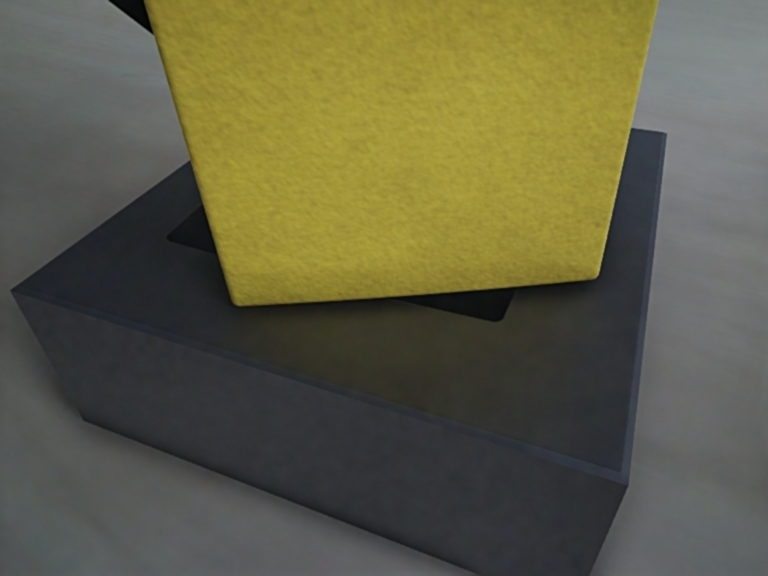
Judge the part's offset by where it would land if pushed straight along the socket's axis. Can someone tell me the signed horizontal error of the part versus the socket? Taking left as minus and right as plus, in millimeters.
+2.9 mm

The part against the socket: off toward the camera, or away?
toward the camera

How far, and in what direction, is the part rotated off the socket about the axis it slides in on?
26 degrees counterclockwise
